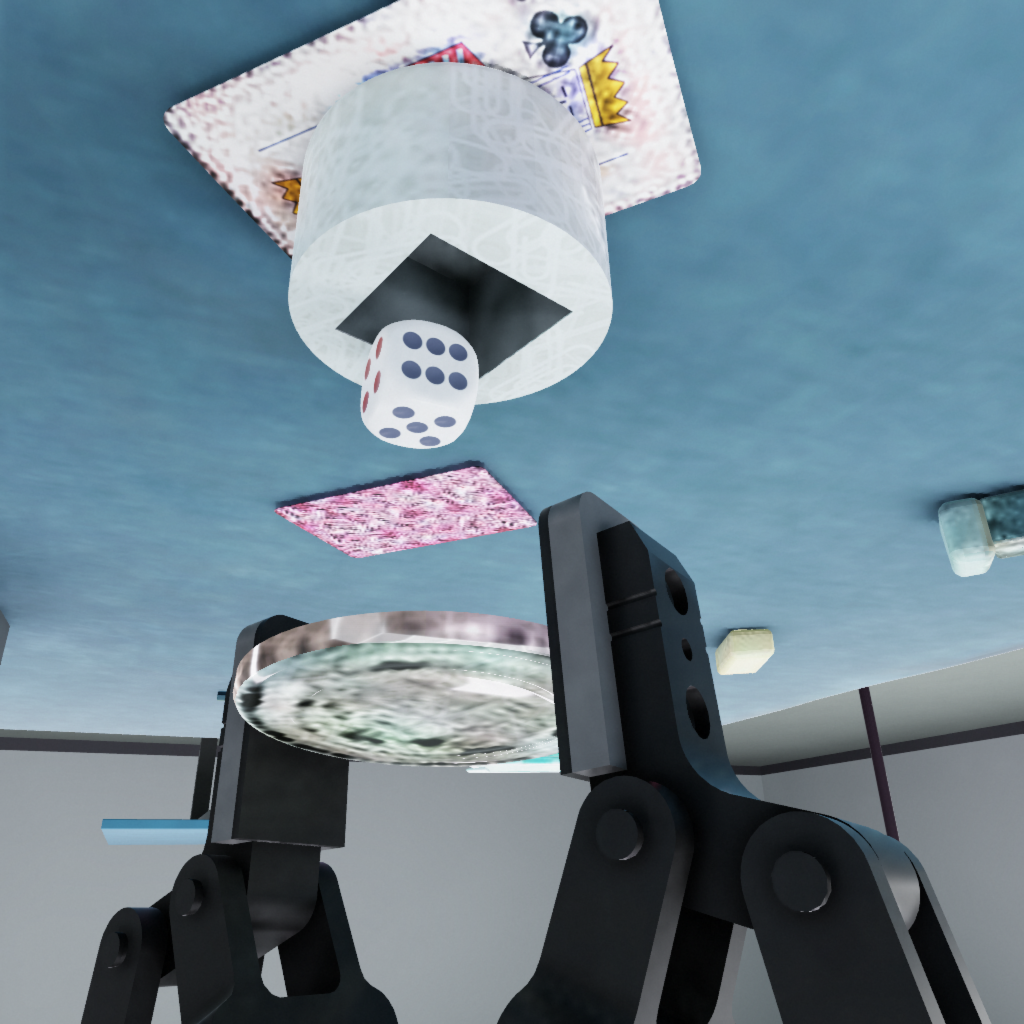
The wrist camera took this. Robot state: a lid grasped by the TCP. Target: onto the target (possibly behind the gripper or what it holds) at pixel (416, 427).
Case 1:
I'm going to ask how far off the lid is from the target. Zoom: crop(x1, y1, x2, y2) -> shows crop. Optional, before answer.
crop(70, 270, 630, 830)
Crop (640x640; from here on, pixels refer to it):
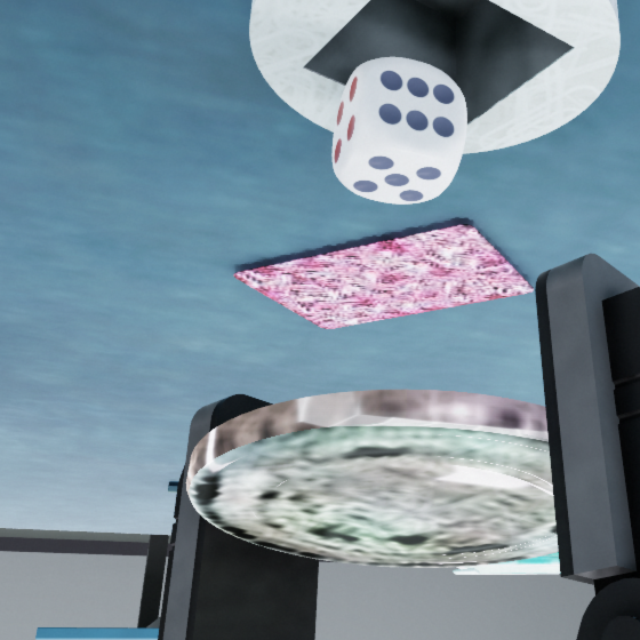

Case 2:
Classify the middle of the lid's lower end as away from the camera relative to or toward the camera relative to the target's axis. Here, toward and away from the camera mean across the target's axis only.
Away

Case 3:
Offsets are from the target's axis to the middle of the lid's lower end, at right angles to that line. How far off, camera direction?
1 mm too far from the camera.

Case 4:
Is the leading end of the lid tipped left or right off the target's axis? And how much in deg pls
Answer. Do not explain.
Right, 1 deg

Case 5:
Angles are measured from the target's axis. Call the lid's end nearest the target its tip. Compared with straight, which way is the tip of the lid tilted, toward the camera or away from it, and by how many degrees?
Away from the camera, 8°

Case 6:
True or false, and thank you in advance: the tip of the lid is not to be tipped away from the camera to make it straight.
True

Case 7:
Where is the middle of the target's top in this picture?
x=396, y=179

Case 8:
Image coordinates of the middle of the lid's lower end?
x=417, y=483

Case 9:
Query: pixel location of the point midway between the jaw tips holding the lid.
x=411, y=372

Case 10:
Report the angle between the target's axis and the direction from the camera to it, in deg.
60 deg

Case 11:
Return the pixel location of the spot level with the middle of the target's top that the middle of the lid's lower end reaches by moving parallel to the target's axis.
x=424, y=185

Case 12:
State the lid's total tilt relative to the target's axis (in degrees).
8 deg
